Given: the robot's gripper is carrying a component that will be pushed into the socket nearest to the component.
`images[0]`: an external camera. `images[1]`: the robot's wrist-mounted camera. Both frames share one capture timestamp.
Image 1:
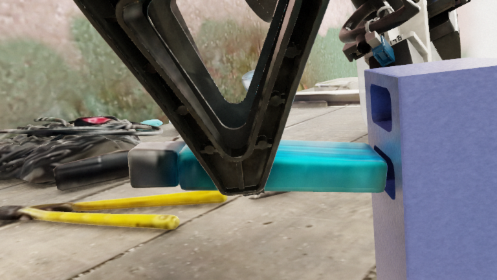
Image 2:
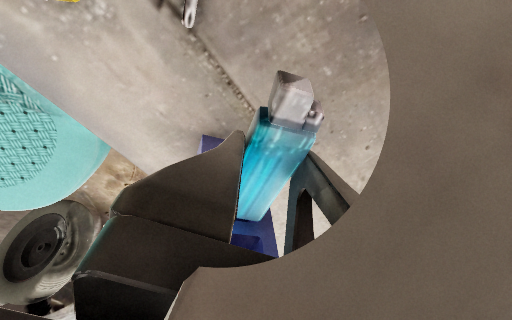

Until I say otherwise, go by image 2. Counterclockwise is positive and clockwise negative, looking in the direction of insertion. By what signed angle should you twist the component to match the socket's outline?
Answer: +2°
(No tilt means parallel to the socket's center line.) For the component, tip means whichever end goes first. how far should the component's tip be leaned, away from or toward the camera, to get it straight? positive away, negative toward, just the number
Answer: -9°
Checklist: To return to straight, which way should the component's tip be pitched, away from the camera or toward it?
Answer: The tip should be pitched 9° toward the camera.
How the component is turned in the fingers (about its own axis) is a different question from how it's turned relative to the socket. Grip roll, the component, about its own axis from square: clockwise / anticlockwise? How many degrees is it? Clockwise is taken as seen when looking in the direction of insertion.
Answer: 9° anticlockwise
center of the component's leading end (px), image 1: [379, 167]
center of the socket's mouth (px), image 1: [383, 171]
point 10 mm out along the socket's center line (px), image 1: [353, 174]
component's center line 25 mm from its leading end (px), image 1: [305, 166]
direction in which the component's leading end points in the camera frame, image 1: [1.00, 0.01, 0.01]
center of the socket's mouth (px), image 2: [236, 210]
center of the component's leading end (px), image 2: [239, 211]
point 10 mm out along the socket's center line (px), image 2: [242, 198]
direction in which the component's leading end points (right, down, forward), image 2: [-0.30, 0.65, 0.70]
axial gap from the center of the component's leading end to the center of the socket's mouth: 1.1 mm
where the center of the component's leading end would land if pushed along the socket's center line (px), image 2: [238, 212]
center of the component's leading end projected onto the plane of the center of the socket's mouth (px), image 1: [382, 167]
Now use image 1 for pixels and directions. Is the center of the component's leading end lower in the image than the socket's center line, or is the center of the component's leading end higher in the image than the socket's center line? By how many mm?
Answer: 1.4 mm higher
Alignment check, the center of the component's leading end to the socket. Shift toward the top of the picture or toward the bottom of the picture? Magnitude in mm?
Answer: 1.4 mm down
